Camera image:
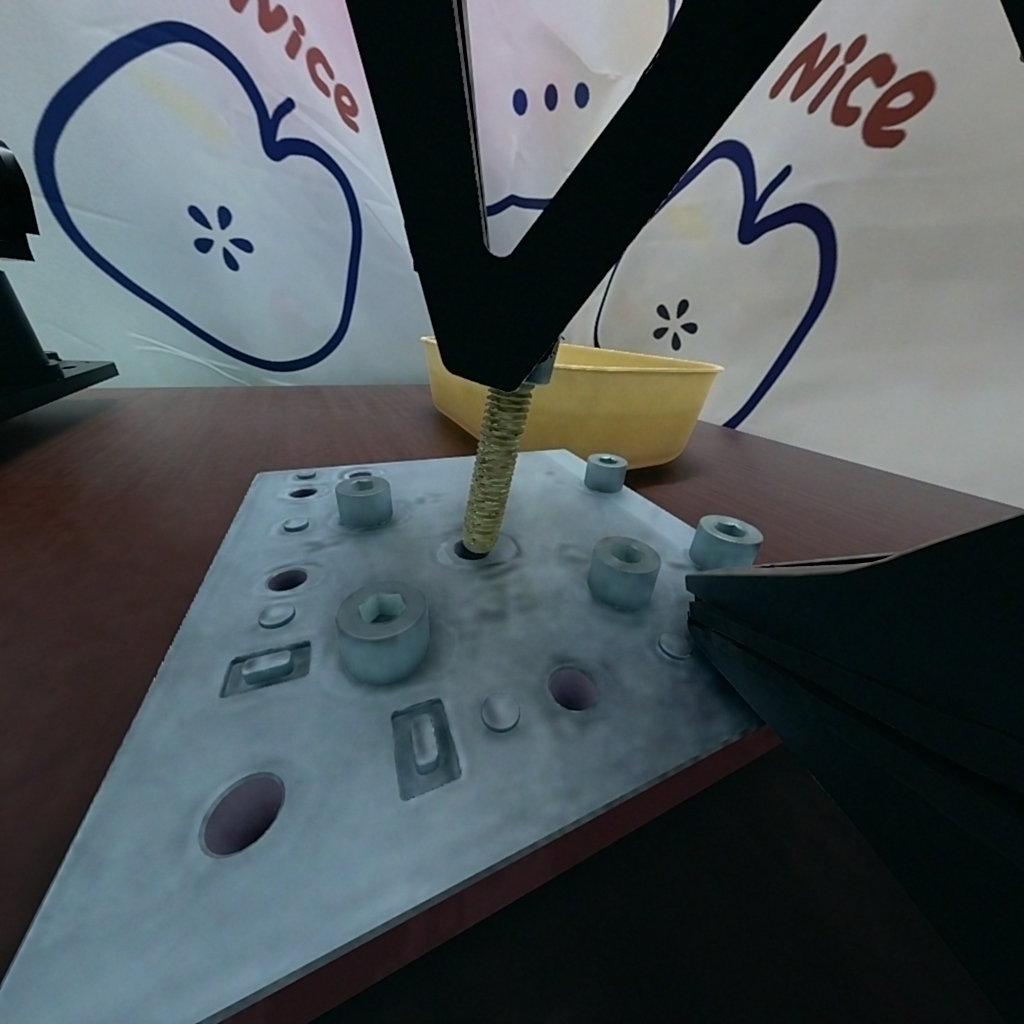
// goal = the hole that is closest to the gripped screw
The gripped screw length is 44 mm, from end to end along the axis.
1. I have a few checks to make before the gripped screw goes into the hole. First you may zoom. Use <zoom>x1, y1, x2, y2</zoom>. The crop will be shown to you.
<zoom>390, 420, 620, 650</zoom>
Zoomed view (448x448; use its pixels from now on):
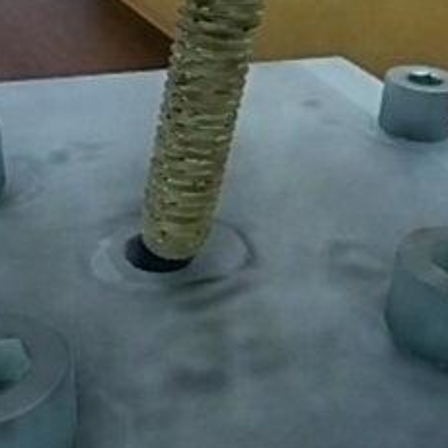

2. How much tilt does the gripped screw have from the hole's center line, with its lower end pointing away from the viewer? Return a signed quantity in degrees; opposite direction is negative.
1

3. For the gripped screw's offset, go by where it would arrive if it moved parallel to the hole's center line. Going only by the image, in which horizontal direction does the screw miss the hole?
Rightward

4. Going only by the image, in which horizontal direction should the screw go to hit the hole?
Leftward

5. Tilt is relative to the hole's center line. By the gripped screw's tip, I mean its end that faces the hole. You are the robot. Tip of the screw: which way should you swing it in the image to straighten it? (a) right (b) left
a

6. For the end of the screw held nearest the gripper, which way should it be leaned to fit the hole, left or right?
left

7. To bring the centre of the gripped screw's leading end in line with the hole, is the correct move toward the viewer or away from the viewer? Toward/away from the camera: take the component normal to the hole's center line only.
Away

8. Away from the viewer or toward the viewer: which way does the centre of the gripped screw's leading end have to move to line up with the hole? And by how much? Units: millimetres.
Away, 2 mm

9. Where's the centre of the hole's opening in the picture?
(160, 250)

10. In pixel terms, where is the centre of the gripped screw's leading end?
(172, 244)

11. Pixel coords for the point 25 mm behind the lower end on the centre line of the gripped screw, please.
(217, 29)

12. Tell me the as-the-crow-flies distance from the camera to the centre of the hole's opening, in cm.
8.1 cm

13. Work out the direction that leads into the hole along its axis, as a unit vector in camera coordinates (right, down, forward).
[-0.06, 0.88, 0.47]

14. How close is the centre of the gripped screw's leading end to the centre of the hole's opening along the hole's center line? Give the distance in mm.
2 mm

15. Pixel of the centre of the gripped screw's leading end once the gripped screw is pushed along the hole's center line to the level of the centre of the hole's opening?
(171, 262)
